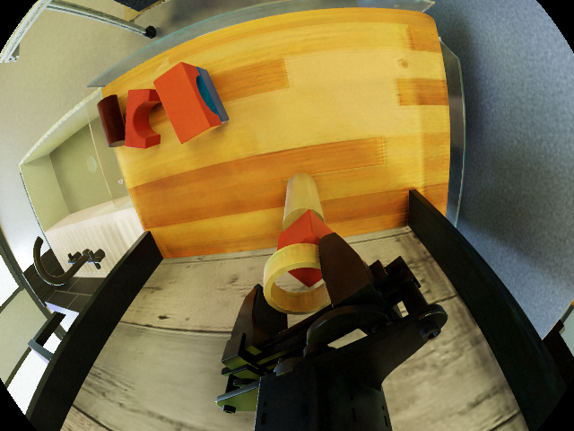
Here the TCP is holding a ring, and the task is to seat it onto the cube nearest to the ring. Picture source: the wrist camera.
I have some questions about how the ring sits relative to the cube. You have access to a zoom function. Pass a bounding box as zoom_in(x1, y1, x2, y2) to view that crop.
zoom_in(180, 160, 350, 330)
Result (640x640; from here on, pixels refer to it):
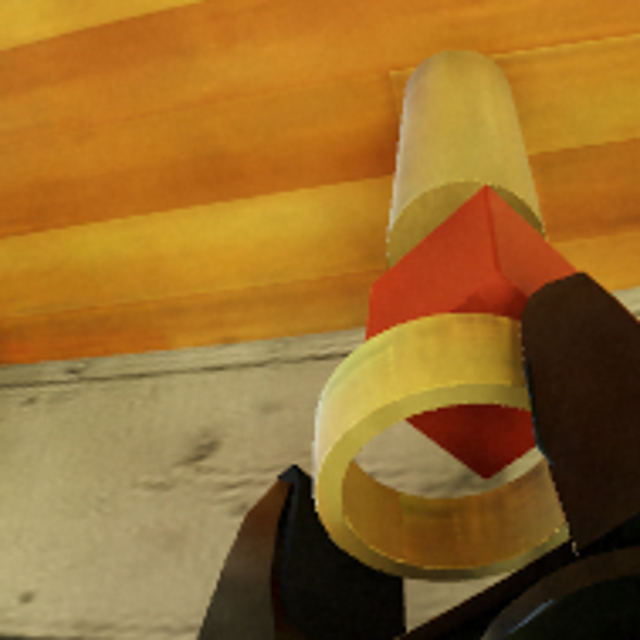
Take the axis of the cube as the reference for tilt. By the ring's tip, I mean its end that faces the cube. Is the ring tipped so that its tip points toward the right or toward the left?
Its tip points toward the left.
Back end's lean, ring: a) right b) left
a
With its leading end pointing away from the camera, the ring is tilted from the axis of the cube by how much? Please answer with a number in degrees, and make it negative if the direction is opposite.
-3
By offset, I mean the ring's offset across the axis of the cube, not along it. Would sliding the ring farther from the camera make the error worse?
Yes
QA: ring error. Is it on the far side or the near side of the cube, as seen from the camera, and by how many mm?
Far side, 1.8 mm
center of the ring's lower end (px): (454, 422)
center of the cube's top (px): (492, 387)
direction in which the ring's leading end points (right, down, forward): [-0.05, -0.47, 0.88]
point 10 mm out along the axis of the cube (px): (495, 429)
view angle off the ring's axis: 43°
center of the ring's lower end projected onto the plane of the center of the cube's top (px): (453, 398)
